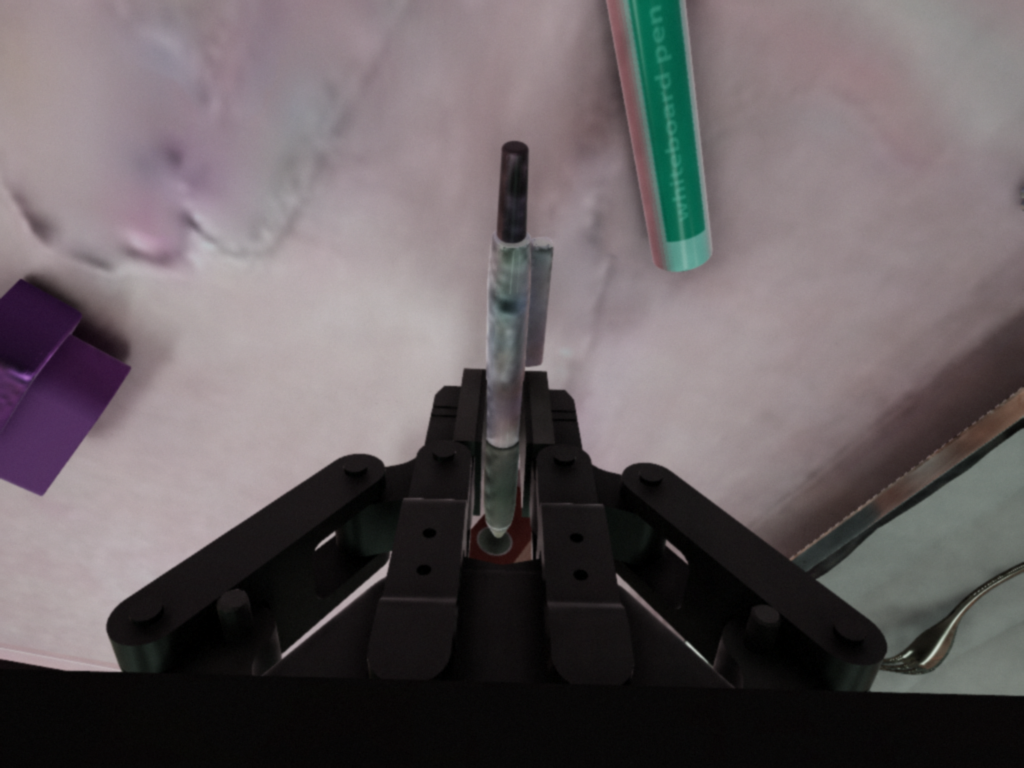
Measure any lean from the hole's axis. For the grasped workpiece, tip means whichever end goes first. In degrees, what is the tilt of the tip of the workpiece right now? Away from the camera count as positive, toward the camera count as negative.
+9°
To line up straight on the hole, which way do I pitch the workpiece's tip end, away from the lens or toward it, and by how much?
Toward the lens, 9°
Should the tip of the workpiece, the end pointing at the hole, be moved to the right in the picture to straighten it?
No
